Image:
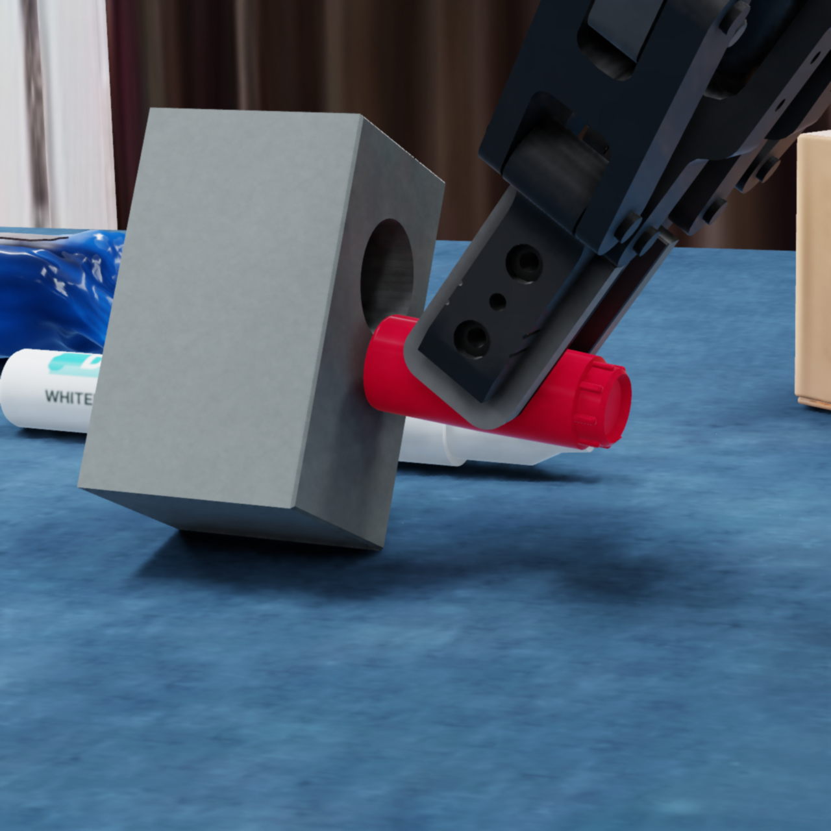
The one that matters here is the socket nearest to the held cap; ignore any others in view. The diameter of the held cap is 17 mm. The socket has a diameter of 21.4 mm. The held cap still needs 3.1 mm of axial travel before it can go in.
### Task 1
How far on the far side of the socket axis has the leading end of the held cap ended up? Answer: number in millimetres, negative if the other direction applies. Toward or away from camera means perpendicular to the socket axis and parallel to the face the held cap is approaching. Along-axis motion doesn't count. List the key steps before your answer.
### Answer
Leading end at [385, 361], socket at [387, 279]
Gap along the axis ≈ 3.1 mm
Pushed straight in, it lands at [369, 360]
Its miss has a component of 12.7 px nearer to the camera
Scale that way ≈ 2.49 px/mm
Offset = 12.7 / 2.49 = 5.1 mm
So: -5.1
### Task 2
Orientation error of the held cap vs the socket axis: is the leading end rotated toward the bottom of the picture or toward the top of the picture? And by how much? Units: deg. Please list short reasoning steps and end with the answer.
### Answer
Leading end at [385, 361]
30 mm back along its center line: [542, 393]
If it were straight, that would be at [545, 373]
The difference has a component of 20.1 px toward the bottom of the picture
At about 5.92 px/mm, that's 20.1 / 5.92 = 3.4 mm
Its back end leans asin(3.4 / 30) = 7° that way, so its leading end points toward the top of the picture
So: up, 7°
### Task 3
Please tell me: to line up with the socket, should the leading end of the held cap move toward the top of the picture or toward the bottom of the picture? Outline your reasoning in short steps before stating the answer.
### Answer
Leading end at [385, 361], socket at [387, 279]
Gap along the axis ≈ 3.1 mm
Pushed straight in, it lands at [369, 360]
Its miss has a component of 82.3 px toward the bottom of the picture
Scale that way ≈ 5.72 px/mm
Offset = 82.3 / 5.72 = 14.4 mm
So: up
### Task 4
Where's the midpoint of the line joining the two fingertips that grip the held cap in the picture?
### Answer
[501, 347]
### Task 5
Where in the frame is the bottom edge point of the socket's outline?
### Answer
[383, 340]
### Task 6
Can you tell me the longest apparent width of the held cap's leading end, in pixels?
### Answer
98 px
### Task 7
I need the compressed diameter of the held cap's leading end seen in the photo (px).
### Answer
42 px
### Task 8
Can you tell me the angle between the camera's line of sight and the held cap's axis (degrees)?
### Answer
65°
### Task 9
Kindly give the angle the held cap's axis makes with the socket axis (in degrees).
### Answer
6°
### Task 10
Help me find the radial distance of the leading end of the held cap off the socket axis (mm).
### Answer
15.3 mm
